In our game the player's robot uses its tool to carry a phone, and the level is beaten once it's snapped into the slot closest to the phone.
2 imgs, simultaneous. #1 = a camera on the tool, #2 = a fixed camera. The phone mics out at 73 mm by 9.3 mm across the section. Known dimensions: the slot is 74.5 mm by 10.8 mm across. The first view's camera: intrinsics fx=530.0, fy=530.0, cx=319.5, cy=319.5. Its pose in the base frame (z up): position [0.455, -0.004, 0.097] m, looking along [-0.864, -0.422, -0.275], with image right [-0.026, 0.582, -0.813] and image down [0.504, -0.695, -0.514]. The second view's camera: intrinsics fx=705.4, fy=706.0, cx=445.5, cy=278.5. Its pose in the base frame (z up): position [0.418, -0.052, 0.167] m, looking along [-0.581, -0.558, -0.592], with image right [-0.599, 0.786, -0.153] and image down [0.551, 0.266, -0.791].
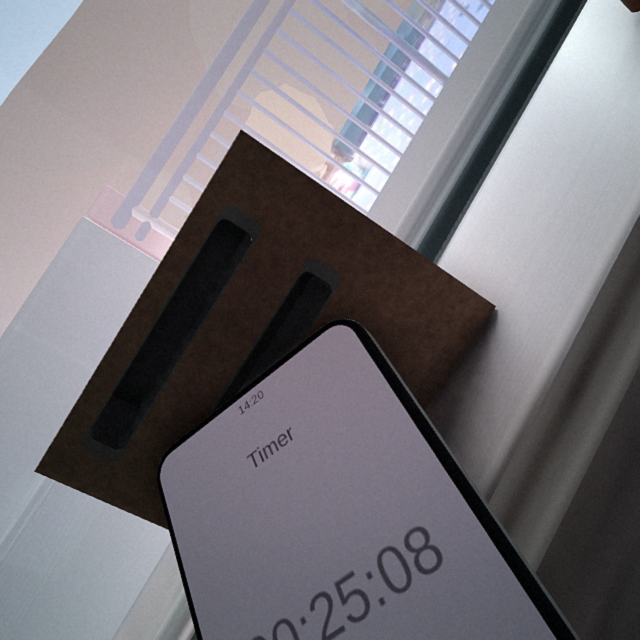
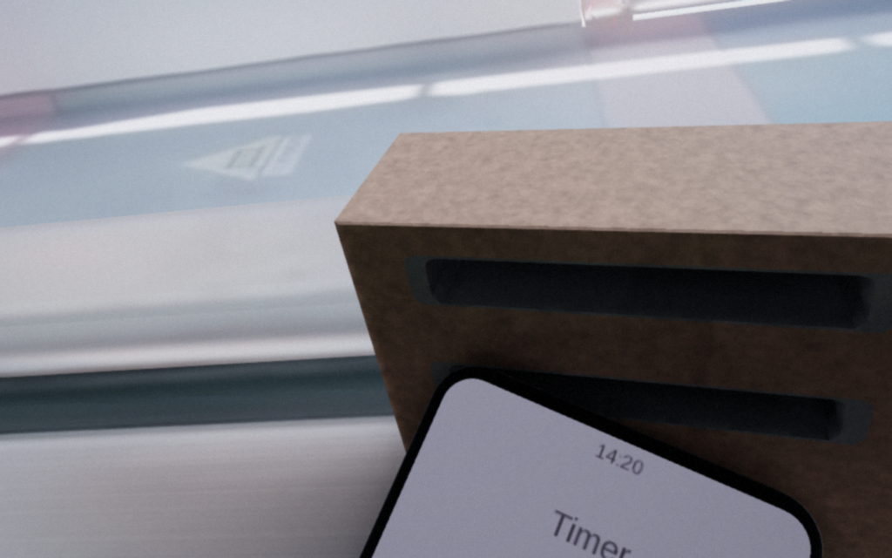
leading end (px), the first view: [253, 390]
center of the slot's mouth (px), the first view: [252, 383]
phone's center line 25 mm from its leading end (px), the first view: [286, 464]
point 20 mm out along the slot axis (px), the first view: [256, 409]
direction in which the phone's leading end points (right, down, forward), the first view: [-0.41, -0.67, 0.61]
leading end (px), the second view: [629, 429]
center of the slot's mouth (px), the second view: [630, 400]
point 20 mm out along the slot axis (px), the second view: [618, 483]
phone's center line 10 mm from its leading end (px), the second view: [609, 479]
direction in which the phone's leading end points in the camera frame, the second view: [0.41, -0.89, 0.21]
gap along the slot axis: 0.78 cm
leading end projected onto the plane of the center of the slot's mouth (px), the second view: [633, 398]
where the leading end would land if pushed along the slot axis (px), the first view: [251, 380]

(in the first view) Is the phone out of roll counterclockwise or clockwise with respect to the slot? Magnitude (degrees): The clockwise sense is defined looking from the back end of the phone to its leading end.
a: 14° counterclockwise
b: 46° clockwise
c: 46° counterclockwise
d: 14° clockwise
d

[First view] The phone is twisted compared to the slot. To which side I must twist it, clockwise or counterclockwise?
Counterclockwise

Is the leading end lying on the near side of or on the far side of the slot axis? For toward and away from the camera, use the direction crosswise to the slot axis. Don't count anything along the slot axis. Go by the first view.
near side

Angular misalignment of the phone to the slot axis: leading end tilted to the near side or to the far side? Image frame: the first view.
near side

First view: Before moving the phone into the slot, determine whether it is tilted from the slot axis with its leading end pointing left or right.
left

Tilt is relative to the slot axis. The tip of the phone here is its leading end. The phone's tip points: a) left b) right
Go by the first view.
a

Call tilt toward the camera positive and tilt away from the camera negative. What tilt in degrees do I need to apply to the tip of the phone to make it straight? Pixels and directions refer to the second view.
-33°

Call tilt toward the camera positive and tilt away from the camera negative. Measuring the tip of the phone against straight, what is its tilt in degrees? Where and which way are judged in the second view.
+33°

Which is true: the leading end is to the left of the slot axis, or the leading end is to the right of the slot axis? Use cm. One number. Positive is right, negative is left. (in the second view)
+0.05
